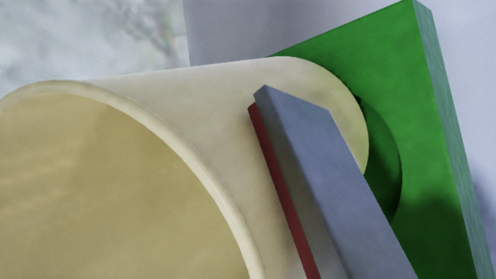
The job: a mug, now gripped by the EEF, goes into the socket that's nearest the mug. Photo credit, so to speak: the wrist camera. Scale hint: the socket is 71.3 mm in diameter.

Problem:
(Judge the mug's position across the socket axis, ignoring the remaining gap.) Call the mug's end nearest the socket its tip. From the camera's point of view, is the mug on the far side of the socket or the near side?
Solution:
The far side
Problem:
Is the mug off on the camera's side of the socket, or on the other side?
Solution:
the other side
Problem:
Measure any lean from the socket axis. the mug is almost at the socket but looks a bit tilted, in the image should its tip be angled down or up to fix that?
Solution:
its tip should be angled down.
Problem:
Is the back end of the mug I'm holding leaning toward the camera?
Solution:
Yes.
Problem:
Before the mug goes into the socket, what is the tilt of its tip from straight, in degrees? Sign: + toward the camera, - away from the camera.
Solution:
-9°
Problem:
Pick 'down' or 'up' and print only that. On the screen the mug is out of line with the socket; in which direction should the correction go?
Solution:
down
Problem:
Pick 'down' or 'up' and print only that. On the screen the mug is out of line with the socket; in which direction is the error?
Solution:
up
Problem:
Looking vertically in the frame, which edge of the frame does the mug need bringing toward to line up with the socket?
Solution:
The bottom edge
